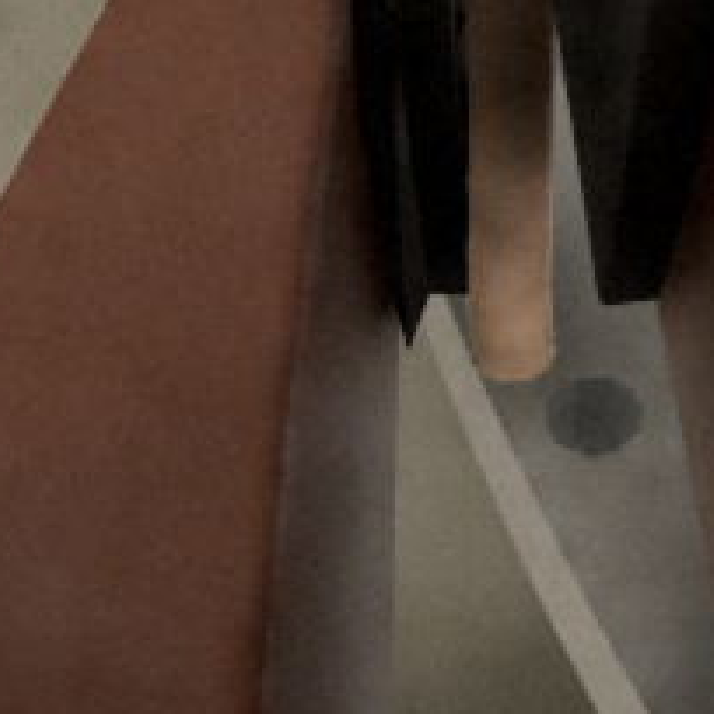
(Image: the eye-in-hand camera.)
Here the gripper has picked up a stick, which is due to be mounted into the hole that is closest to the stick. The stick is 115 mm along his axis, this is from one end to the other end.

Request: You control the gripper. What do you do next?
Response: Tilt the stick's tail end 3° to the right and 15° nearer to the camera, pivoting on its leading end. Shift the stick 7.7 mm to the right and 3.1 mm nearer to the camera. Then push it straight in.
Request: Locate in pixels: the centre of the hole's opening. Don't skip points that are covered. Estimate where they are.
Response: (594, 415)
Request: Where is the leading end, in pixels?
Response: (513, 357)
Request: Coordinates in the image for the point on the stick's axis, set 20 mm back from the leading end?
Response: (510, 189)
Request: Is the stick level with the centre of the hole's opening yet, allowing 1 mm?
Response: no
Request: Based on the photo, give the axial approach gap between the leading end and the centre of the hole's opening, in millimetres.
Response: 6.3
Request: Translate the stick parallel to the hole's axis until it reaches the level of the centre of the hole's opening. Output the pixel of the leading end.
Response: (513, 386)
